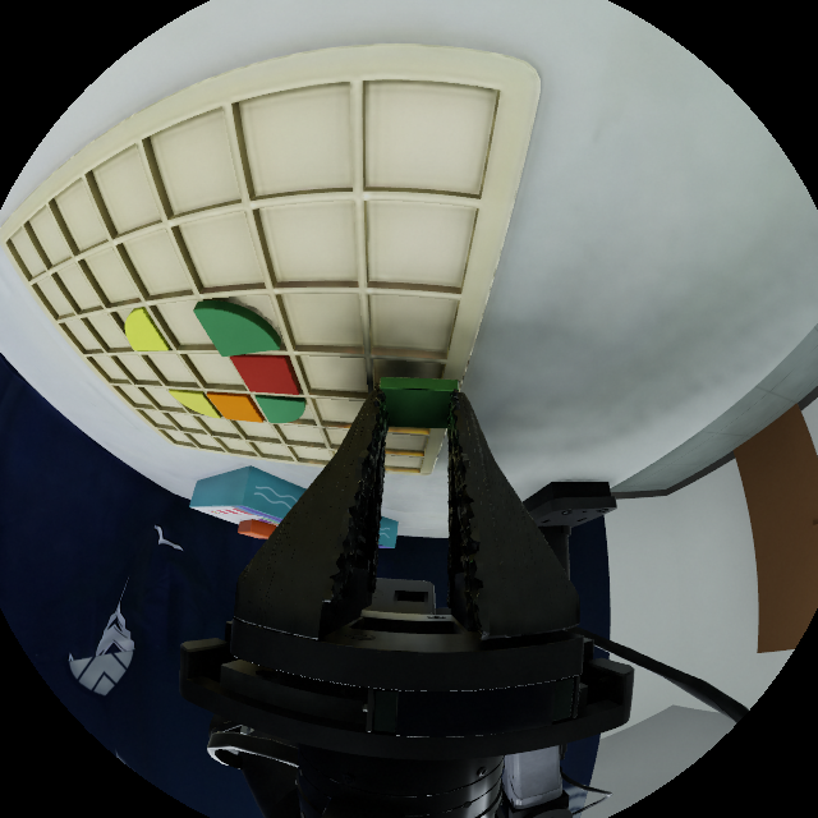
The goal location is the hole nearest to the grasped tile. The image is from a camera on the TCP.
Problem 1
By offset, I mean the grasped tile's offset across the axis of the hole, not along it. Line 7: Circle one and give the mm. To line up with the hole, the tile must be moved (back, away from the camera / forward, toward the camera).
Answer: Back, away from the camera, 5.4 mm
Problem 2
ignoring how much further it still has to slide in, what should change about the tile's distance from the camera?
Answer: make it farther
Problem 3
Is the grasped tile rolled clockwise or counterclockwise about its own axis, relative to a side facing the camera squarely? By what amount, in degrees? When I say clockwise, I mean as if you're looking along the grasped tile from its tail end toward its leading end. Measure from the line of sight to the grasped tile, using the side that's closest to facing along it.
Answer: 0°
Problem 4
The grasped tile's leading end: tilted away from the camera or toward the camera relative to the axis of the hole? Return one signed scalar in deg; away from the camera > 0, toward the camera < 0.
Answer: 1
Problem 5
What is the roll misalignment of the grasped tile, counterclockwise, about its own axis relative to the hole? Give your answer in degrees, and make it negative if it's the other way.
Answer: 2
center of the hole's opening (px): (407, 383)
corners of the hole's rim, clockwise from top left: (370, 358), (446, 363), (437, 404), (374, 399)
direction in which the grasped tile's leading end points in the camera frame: [0.05, -0.85, 0.53]
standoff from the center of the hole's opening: 10.9 mm
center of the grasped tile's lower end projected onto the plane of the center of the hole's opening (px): (419, 375)
